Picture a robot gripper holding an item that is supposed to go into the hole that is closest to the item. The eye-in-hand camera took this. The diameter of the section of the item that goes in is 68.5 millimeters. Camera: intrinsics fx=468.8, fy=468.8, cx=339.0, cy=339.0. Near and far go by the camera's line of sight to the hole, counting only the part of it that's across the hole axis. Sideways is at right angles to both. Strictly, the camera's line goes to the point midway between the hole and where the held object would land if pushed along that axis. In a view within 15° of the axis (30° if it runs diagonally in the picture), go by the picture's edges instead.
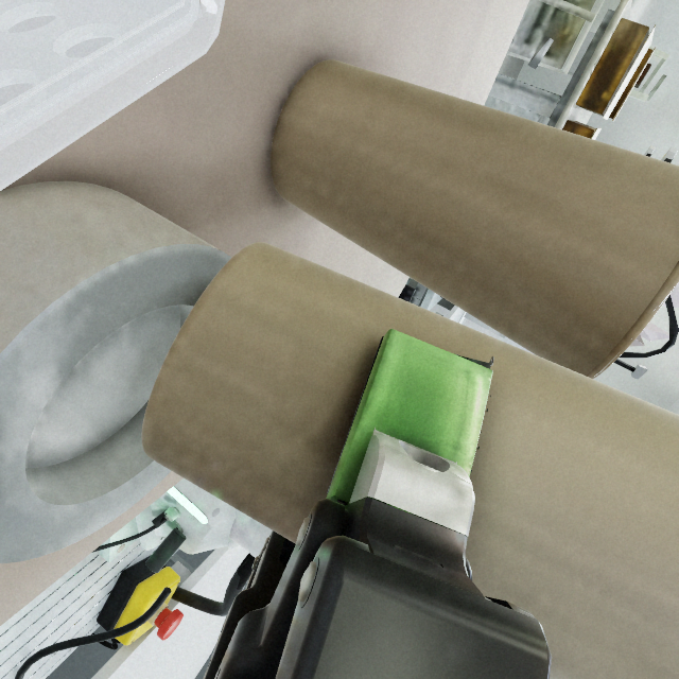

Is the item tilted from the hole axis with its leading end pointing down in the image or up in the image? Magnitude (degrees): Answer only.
9° down
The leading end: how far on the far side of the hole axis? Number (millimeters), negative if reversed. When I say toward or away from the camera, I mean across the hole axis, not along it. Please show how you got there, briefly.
Leading end at [207, 346], hole at [140, 405]
Gap along the axis ≈ 14.3 mm
Pushed straight in, it lands at [170, 321]
Its miss has a component of 29.6 px towards the camera
Scale that way ≈ 1.84 px/mm
Offset = 29.6 / 1.84 = 16.1 mm
Answer: -16.1
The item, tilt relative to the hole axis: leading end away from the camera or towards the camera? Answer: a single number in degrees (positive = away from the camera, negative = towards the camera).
-15
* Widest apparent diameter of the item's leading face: 240 px
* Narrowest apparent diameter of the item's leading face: 57 px
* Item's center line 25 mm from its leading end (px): [287, 385]
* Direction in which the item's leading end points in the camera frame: [-0.90, -0.44, -0.01]
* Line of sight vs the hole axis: 60°
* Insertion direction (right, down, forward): [-0.83, -0.49, 0.27]
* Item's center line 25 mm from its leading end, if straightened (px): [278, 392]
